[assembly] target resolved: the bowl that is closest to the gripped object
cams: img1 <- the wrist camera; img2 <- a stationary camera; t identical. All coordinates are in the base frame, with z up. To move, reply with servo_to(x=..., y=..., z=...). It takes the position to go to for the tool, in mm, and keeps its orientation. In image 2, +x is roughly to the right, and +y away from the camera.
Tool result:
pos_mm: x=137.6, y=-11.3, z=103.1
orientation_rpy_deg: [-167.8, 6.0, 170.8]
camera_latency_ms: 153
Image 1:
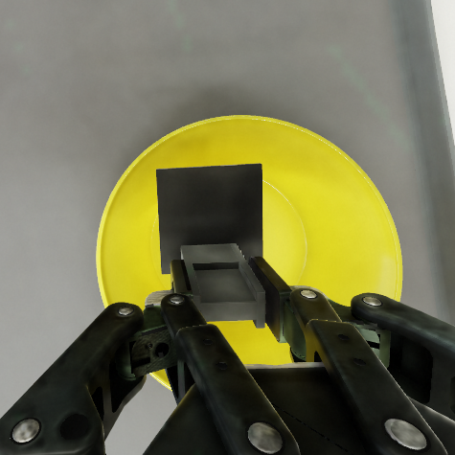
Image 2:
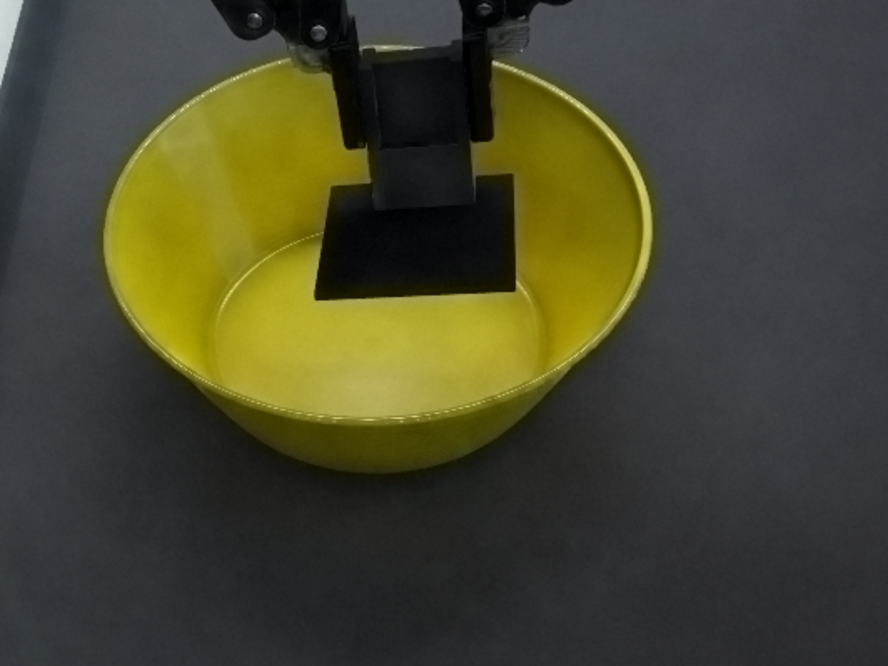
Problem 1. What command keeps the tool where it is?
servo_to(x=137.6, y=-11.3, z=103.1)

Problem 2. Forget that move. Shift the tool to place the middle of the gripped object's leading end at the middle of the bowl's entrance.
servo_to(x=125.1, y=18.9, z=91.3)
